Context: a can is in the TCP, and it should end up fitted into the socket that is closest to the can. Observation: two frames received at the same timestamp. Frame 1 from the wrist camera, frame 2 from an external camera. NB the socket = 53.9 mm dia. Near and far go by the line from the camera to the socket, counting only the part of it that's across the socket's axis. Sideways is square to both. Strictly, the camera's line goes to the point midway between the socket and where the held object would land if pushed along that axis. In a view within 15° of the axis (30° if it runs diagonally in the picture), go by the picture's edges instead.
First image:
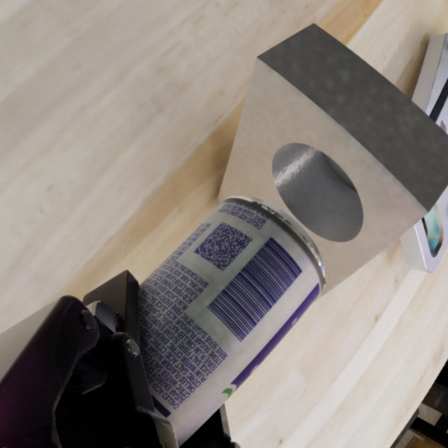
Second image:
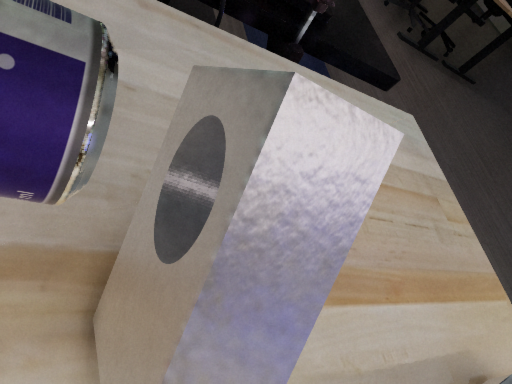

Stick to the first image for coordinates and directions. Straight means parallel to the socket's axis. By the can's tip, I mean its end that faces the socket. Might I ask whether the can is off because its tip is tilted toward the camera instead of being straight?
Yes
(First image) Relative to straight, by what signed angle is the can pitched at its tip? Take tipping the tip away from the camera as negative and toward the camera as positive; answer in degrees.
+4°
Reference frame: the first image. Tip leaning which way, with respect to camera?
Toward the camera.
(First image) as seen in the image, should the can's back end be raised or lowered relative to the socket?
it should be raised.
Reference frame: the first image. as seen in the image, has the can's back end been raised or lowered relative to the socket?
it's been lowered.
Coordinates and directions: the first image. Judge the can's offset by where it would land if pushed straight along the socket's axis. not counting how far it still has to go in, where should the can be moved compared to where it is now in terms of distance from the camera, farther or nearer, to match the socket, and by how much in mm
farther, 12 mm
